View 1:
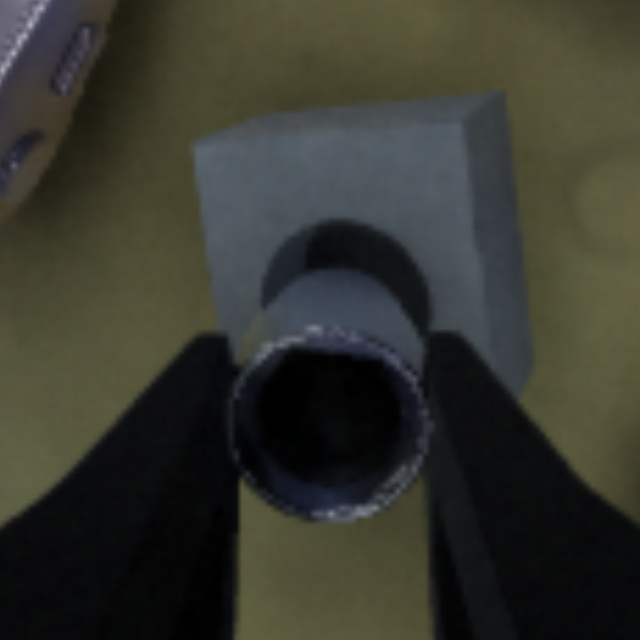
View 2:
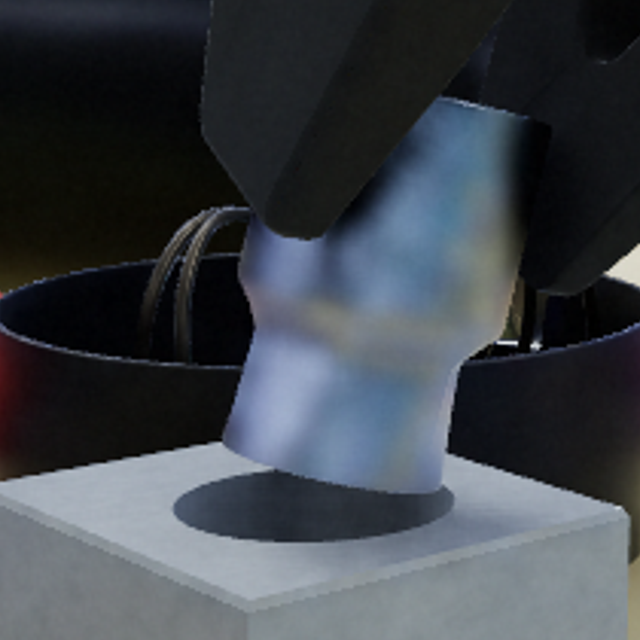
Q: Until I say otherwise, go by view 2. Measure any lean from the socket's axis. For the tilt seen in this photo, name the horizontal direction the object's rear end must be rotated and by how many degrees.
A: Left, 13°
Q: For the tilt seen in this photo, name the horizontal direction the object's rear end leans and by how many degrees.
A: Right, 13°
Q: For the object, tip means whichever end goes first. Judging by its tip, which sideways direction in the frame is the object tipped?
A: Left
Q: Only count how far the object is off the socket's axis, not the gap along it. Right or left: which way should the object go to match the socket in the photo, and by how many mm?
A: Left, 1.0 mm
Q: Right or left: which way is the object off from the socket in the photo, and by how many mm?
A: Right, 1.0 mm
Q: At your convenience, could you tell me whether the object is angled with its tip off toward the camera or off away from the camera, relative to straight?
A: Toward
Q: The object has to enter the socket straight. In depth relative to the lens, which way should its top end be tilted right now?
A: Toward the lens
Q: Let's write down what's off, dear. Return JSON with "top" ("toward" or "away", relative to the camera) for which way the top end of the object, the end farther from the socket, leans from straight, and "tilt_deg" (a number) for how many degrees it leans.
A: {"top": "away", "tilt_deg": 6}
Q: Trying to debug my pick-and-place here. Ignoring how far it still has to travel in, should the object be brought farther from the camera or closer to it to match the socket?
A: Farther
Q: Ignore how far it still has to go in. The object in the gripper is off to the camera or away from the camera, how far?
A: To the camera, 1.9 mm.
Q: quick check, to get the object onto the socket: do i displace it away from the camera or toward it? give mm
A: away from the camera, 1.9 mm
